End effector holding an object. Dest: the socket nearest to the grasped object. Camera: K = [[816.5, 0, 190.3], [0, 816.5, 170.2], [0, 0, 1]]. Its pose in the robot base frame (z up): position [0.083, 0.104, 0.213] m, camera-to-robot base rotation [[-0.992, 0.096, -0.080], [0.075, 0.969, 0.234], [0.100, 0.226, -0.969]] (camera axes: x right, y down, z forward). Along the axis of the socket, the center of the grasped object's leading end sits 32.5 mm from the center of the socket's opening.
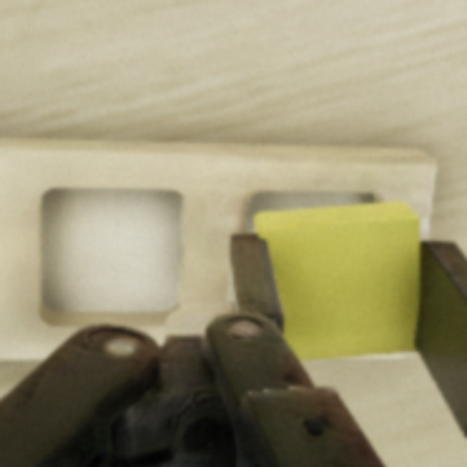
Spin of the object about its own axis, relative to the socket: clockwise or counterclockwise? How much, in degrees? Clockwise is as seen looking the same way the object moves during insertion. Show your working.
Across its leading end, its midline runs from (257, 277) to (406, 265)
Matched to the socket, that would run from (257, 269) to (405, 274)
So it's rolled about 7° counterclockwise
=> Counterclockwise, 7 deg
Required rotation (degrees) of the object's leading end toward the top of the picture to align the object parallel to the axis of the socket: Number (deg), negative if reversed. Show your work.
Leading end at (331, 271)
10 mm back along its center line: (341, 290)
If it were straight, that would be at (345, 289)
The difference has a component of 1.3 px toward the bottom of the picture
At about 4.71 px/mm, that's 1.3 / 4.71 = 0.3 mm
Its back end leans asin(0.3 / 10) = 2° that way, so its leading end points toward the top of the picture
=> -2
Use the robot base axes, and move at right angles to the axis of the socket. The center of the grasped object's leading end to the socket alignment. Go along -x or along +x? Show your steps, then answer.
Move right ≈ 4.4 mm, along [-1.00, 0.08, 0.00]
Move toward the bottom of the picture ≈ 9.0 mm, along [0.08, 1.00, 0.00]
x: 4.4 × -1.0 + 9.0 × 0.08 = -3.7 mm
=> -x
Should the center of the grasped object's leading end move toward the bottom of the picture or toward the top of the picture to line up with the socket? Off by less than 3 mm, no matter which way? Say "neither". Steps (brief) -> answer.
Leading end at (331, 271), socket at (312, 260)
Gap along the axis ≈ 32.5 mm
Pushed straight in, it lands at (297, 226)
Its miss has a component of 34.0 px toward the top of the picture
Scale that way ≈ 3.79 px/mm
Offset = 34.0 / 3.79 = 9.0 mm
=> Down
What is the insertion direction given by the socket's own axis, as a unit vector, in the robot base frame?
[0.00, 0.00, -1.00]
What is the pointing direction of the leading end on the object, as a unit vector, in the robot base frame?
[-0.08, -0.02, -1.00]
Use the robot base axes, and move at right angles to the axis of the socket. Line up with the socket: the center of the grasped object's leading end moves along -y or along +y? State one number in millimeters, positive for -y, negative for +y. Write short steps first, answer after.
Move right ≈ 4.4 mm, along [-1.00, 0.08, 0.00]
Move toward the bottom of the picture ≈ 9.0 mm, along [0.08, 1.00, 0.00]
y: 4.4 × 0.08 + 9.0 × 1.0 = 9.4 mm
=> -9.4
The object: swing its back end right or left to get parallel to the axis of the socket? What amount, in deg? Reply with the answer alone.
Right, 4 deg
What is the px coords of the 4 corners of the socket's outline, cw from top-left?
(248, 189), (387, 192), (374, 326), (239, 326)
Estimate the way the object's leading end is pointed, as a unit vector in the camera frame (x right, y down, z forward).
[-0.03, -0.25, 0.97]
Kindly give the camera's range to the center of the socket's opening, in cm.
21.0 cm
